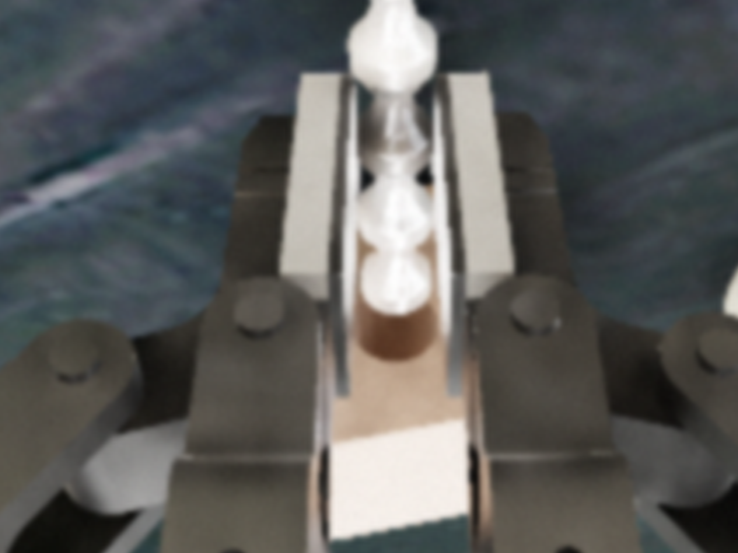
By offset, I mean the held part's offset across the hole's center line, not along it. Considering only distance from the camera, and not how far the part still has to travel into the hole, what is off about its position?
It is too far from the camera
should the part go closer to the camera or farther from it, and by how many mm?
closer to the camera, 6.7 mm
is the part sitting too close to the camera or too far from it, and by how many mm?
too far from the camera, 6.7 mm
